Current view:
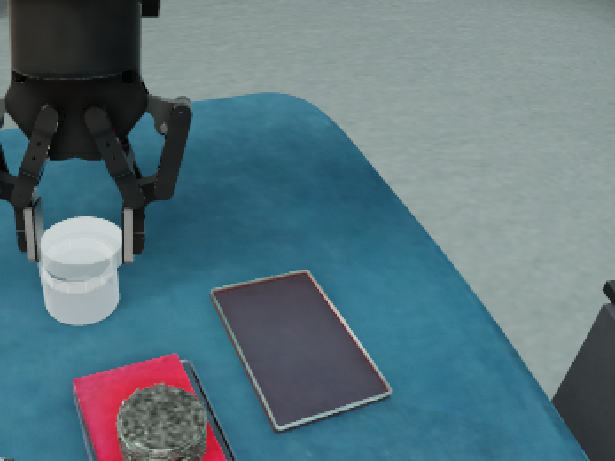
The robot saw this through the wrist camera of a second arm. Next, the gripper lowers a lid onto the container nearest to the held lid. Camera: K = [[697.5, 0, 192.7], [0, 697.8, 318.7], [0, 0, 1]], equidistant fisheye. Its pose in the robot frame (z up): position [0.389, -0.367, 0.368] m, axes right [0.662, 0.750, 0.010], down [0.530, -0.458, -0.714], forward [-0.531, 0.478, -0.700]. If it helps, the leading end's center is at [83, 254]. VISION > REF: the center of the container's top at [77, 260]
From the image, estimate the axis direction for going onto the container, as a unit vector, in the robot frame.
[0.00, 0.00, -1.00]

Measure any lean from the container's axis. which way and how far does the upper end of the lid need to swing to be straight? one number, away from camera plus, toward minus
-2°

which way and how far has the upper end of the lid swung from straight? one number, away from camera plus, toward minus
+2°

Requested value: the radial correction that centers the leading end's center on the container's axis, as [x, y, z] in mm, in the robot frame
[-3.0, -3.1, 0.0]

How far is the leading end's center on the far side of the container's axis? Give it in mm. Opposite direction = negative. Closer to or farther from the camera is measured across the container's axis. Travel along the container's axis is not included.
-1.1

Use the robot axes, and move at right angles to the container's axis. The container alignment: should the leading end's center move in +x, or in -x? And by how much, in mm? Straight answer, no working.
-x, 3.0 mm
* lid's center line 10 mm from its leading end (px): [82, 242]
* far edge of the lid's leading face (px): [80, 231]
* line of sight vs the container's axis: 51 degrees
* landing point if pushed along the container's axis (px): [83, 260]
